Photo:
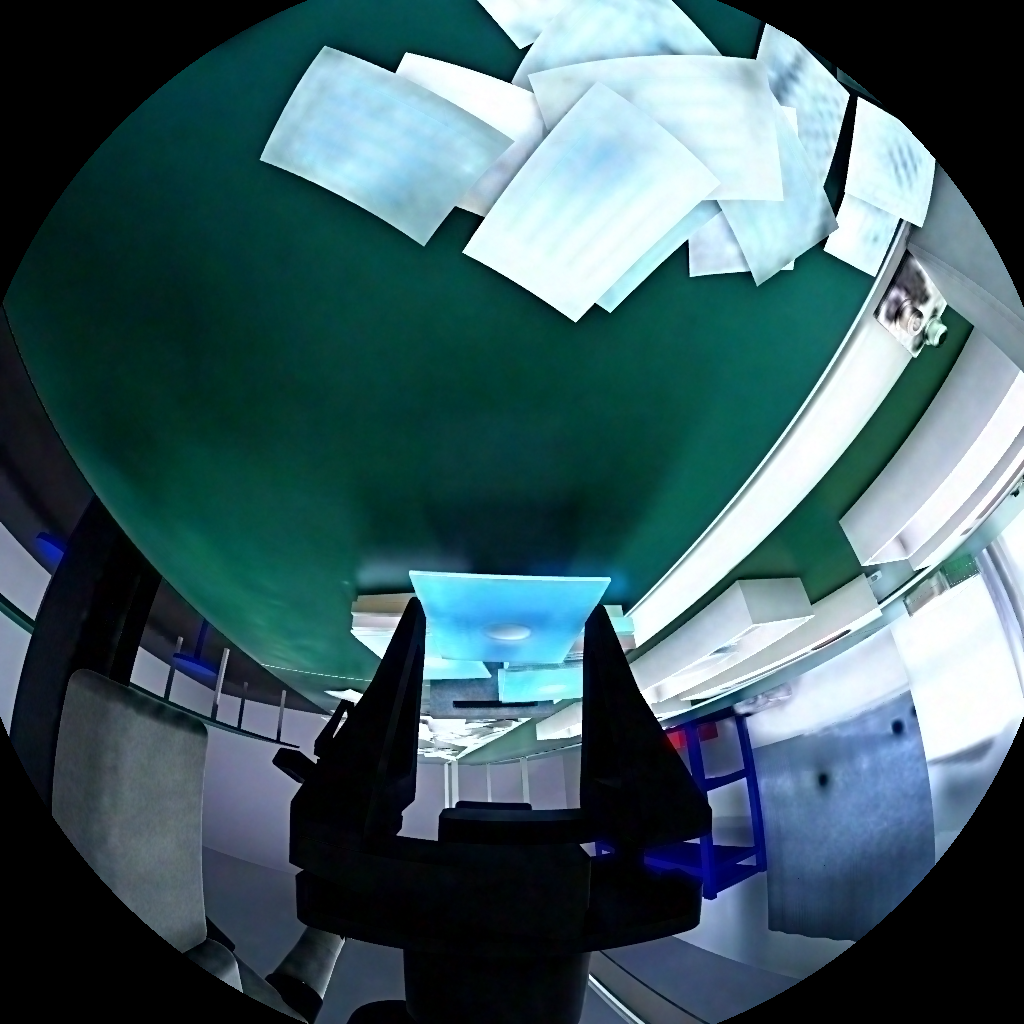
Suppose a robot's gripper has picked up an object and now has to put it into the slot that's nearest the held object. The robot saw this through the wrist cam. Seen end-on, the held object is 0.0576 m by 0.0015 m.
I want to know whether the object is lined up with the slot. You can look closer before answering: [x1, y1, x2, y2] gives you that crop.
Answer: [420, 540, 650, 770]
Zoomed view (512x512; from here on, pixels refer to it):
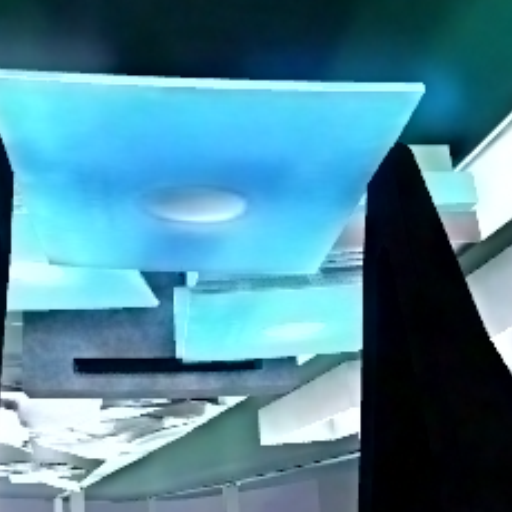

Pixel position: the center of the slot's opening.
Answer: (167, 365)

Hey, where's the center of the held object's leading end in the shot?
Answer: (182, 269)

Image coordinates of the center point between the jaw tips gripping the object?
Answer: (194, 150)

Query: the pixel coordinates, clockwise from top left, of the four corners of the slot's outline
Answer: (72, 357), (261, 353), (262, 369), (72, 373)

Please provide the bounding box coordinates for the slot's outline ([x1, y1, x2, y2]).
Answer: [72, 353, 262, 373]

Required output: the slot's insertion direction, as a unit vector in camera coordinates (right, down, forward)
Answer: [-0.09, 0.63, 0.77]

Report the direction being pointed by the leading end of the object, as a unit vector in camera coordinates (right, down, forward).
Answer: [-0.05, 0.62, 0.79]

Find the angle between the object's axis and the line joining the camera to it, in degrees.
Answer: 16°

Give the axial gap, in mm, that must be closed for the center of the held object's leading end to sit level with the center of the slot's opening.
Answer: Can't tell exactly when looking along the axis: about 86 to 116 mm. A side view would help.

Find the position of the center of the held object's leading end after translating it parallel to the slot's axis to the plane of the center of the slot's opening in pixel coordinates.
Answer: (163, 355)

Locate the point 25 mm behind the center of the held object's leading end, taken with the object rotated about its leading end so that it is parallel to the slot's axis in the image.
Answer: (191, 232)

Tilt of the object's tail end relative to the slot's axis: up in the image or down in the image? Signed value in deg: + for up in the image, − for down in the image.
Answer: -1

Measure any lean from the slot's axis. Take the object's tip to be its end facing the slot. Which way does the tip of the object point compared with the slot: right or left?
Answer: Right

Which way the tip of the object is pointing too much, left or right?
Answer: It points too much to the right.

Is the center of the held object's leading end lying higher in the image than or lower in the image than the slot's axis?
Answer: Higher

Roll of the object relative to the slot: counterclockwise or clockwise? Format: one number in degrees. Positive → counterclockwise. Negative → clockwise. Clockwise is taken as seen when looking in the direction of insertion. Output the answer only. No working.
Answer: -4

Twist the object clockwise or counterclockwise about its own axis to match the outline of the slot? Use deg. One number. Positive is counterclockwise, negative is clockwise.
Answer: 4

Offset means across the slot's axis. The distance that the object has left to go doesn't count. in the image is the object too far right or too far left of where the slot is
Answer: too far left

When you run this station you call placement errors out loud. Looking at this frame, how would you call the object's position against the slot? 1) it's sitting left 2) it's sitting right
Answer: 1
